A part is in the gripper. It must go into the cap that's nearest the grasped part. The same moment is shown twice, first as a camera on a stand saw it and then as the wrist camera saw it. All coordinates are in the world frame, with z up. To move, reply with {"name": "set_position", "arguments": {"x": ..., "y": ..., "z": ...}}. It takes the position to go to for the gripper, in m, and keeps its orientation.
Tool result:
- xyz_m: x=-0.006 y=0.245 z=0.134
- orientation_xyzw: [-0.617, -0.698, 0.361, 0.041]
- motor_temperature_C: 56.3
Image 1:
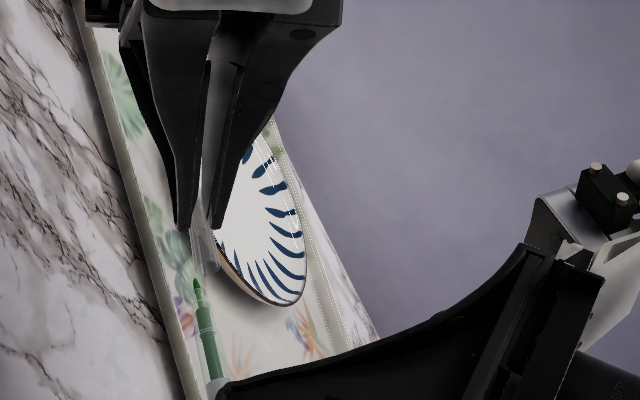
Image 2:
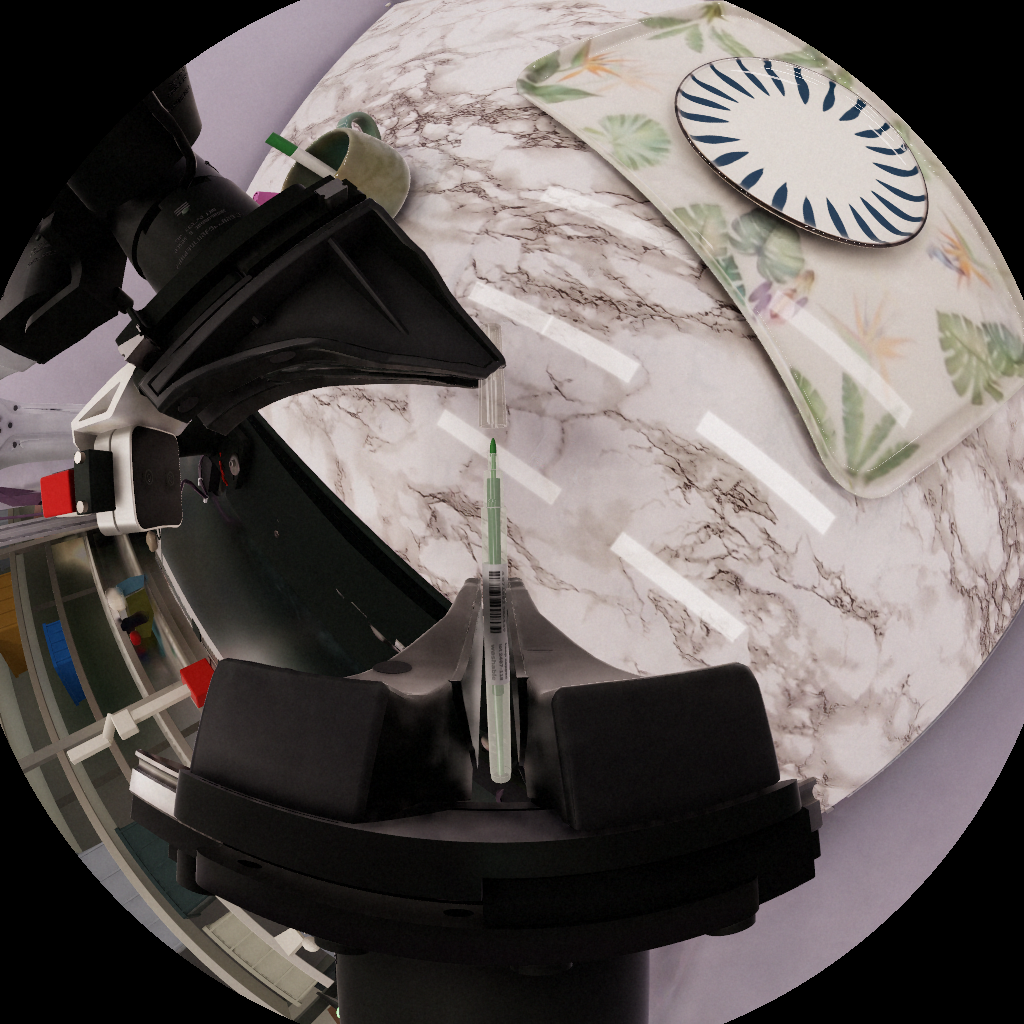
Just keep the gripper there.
{"name": "set_position", "arguments": {"x": -0.006, "y": 0.245, "z": 0.134}}
